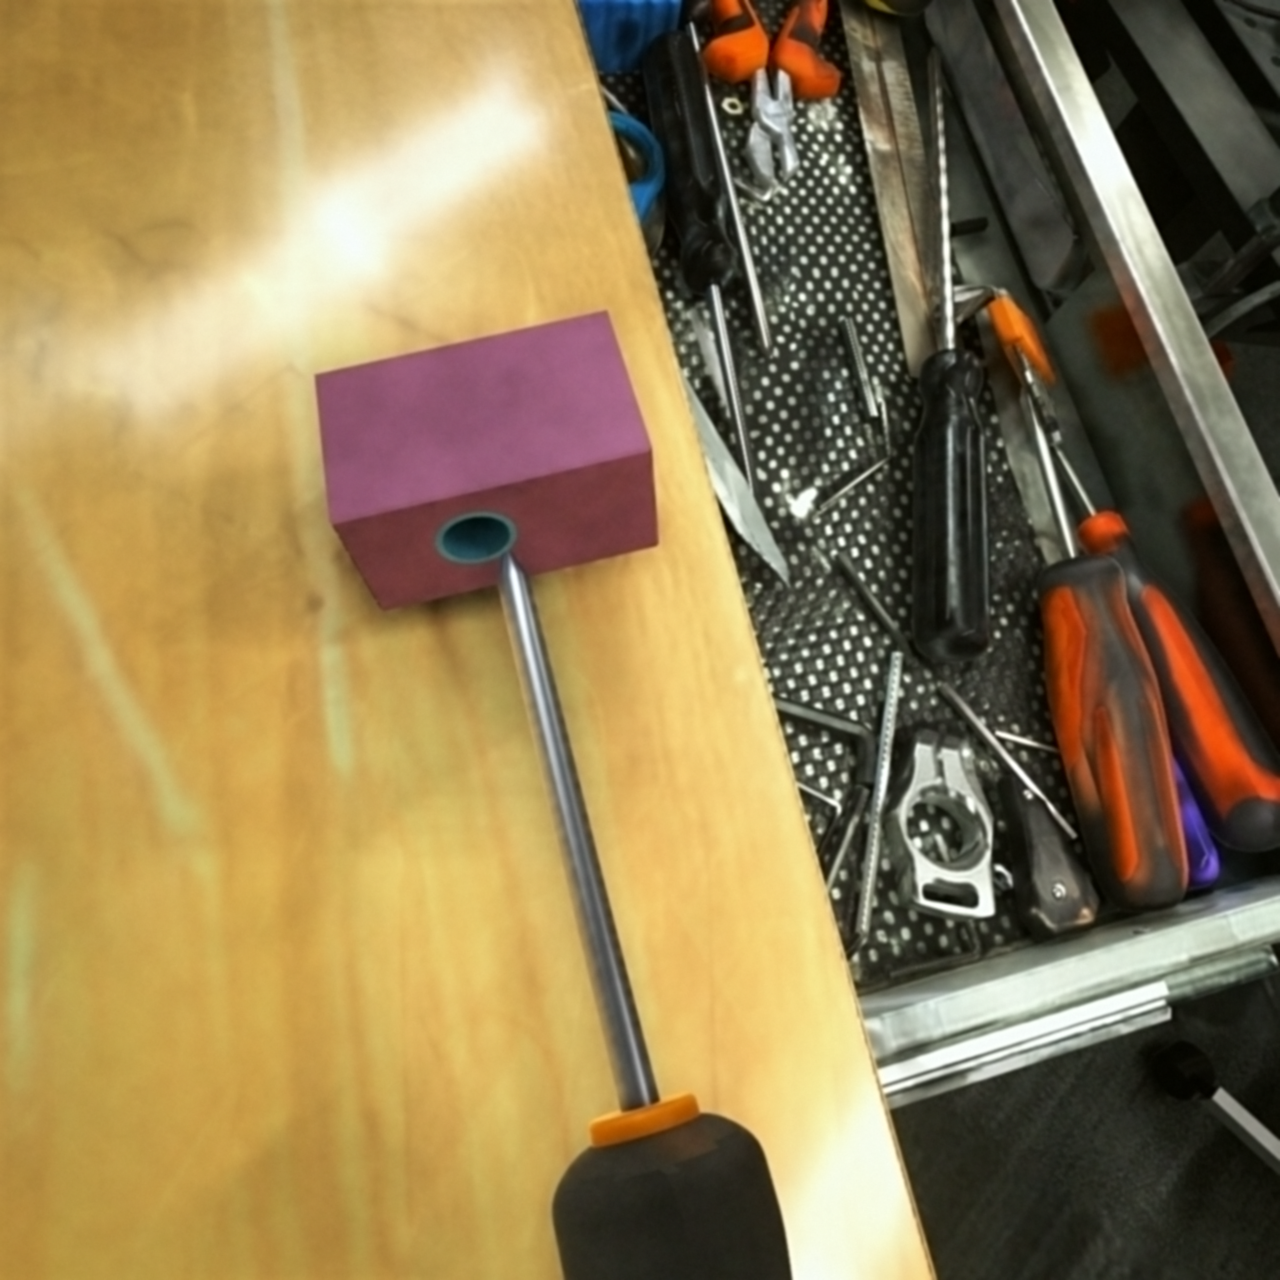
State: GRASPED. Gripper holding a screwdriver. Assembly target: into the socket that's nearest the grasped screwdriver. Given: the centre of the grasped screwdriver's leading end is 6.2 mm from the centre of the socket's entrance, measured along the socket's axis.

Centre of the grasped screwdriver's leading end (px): (507, 554)
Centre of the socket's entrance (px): (476, 538)
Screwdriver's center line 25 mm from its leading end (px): (548, 725)
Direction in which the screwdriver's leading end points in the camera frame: [-0.26, -0.89, 0.37]
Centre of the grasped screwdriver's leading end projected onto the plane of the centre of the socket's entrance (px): (499, 518)
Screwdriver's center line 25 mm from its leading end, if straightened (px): (542, 717)
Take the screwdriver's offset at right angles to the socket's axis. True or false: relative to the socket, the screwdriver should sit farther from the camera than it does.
True
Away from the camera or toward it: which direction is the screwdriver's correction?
Away from the camera.
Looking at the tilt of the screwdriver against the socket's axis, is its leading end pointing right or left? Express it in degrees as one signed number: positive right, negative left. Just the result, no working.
-1
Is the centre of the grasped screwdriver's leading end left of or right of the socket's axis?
Right
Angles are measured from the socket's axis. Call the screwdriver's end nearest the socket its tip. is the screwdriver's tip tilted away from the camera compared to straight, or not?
no
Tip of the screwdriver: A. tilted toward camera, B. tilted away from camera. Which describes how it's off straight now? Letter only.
A
